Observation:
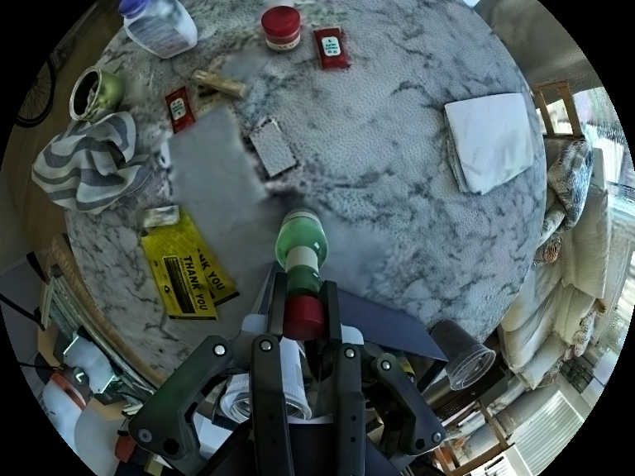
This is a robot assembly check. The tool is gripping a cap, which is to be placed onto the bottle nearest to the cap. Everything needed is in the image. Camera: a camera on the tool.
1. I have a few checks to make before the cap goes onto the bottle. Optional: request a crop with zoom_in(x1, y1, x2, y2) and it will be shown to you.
zoom_in(260, 260, 360, 360)
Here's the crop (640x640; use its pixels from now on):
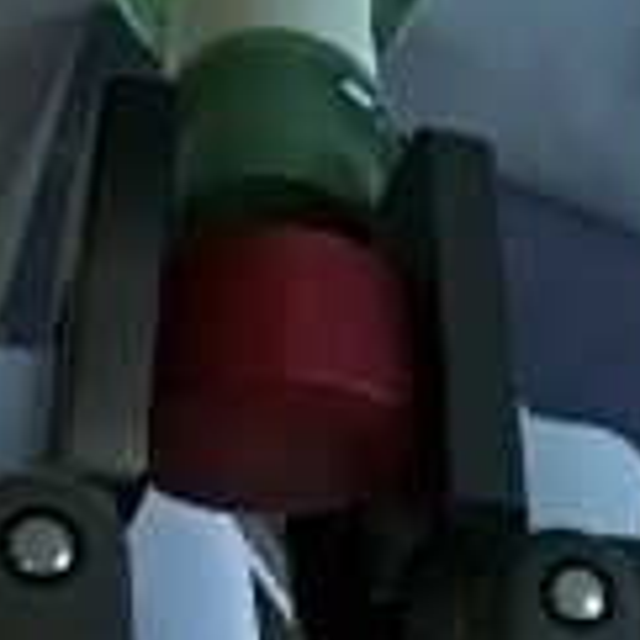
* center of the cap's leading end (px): [268, 306]
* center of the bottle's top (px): [270, 259]
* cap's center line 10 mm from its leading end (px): [269, 405]
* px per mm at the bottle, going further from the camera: 9.2
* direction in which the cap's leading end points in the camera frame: [-0.05, -0.60, 0.80]
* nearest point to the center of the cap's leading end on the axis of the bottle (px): [271, 303]
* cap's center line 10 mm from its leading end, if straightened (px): [269, 378]
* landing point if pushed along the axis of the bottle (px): [267, 262]
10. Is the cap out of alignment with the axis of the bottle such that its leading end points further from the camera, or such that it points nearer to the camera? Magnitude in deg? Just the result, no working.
19° nearer
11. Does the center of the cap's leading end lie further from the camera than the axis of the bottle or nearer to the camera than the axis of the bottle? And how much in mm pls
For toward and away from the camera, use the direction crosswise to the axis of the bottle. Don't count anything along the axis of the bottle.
0.3 mm further
